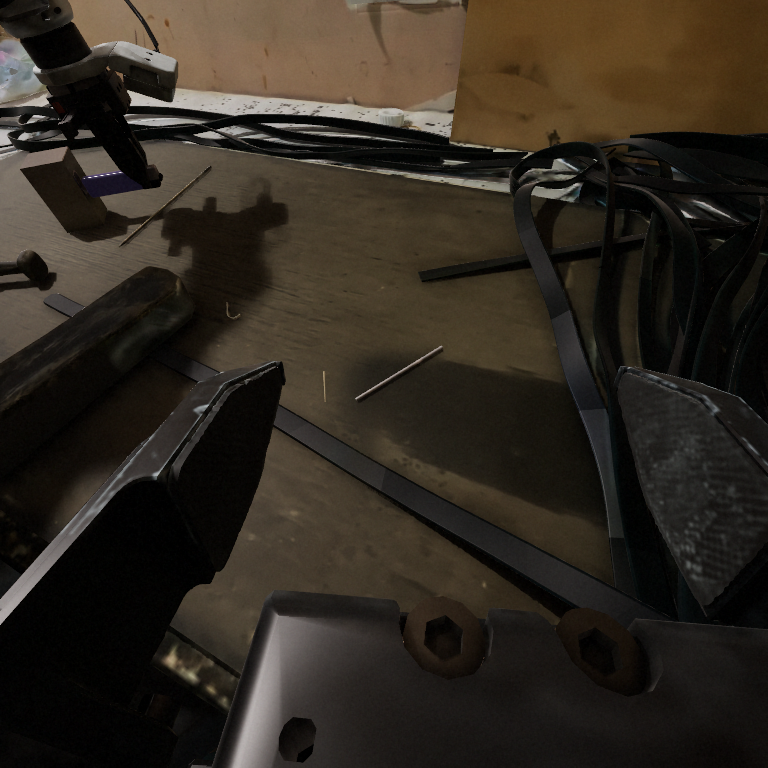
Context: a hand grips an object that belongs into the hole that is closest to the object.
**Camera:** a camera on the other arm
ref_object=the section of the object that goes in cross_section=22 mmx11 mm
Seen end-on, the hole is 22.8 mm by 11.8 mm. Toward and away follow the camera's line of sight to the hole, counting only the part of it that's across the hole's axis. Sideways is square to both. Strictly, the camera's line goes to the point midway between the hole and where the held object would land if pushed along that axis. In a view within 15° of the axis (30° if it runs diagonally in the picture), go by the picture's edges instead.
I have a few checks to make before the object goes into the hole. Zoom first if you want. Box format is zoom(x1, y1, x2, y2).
zoom(50, 140, 150, 240)
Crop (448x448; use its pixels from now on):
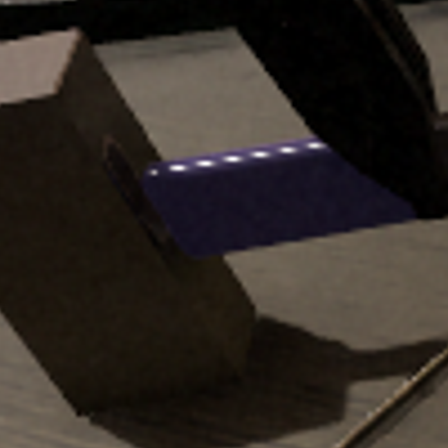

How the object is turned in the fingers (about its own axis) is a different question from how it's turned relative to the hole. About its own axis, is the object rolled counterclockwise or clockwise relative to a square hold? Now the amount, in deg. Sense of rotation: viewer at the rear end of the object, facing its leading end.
3.2° clockwise

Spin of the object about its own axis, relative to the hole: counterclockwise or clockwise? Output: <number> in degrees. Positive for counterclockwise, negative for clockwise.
-2.5

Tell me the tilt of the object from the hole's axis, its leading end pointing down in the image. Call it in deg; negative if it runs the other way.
-1.3

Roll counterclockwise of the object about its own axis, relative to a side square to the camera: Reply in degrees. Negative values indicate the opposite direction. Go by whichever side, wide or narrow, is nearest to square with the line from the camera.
18.6

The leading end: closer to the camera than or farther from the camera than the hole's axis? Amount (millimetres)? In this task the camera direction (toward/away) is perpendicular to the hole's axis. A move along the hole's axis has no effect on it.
Can't tell exactly from this view: somewhere between 0 mm and 13 mm farther. A closer look or another angle would help.
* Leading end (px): (163, 213)
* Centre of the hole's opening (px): (138, 193)
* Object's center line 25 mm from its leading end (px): (265, 196)
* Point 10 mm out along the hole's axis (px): (180, 185)
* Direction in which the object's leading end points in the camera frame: [-0.97, 0.23, -0.10]
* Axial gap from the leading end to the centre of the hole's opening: 2 mm
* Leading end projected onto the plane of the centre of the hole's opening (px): (156, 215)
